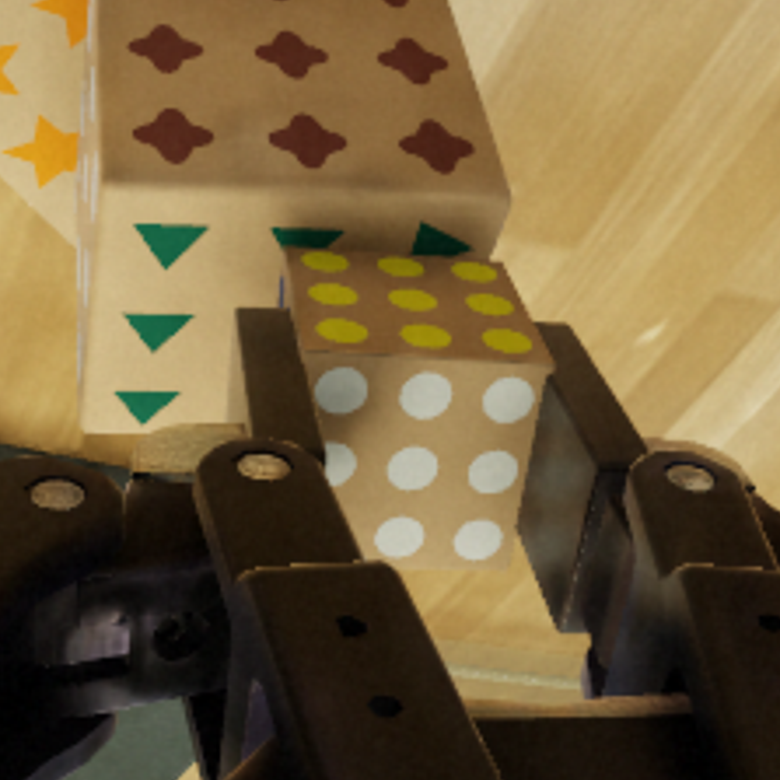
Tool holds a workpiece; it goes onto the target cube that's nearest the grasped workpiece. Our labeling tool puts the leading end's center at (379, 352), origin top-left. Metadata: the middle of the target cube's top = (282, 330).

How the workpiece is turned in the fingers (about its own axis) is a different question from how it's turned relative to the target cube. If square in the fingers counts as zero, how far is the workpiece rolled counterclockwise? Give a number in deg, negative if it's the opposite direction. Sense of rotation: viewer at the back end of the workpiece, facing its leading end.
-1.0

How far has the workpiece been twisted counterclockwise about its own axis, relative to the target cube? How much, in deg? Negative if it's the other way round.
1.0

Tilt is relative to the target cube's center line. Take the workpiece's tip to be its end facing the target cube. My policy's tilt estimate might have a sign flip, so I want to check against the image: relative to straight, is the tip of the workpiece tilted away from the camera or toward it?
The tip is tilted away from the camera.

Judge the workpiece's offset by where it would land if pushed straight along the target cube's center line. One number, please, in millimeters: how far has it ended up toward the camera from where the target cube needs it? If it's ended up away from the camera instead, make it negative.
+2 mm

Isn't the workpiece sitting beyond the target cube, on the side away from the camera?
No
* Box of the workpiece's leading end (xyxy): [259, 244, 502, 450]
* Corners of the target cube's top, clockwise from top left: (102, 187), (517, 202), (420, 441), (79, 437)
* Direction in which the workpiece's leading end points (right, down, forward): [0.01, -0.39, 0.92]
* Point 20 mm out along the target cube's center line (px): (298, 449)
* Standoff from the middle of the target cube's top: 8 mm
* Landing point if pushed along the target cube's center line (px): (370, 308)
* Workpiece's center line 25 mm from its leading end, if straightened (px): (407, 509)
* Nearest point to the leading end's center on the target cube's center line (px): (288, 373)
